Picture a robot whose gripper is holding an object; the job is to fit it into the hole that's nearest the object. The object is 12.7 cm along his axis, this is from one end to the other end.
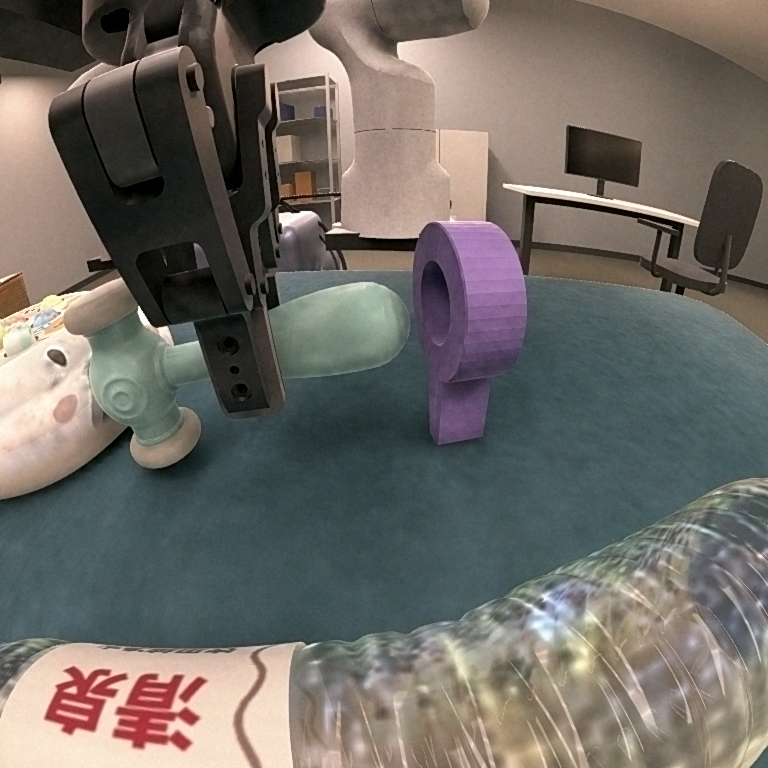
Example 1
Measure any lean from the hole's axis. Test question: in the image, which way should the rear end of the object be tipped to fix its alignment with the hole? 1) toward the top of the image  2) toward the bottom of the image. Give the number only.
1
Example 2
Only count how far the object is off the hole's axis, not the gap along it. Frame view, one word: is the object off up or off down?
down
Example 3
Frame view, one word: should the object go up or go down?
up
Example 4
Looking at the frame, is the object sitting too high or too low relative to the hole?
Too low
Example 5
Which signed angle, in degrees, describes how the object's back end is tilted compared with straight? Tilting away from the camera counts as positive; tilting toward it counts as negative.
+4°
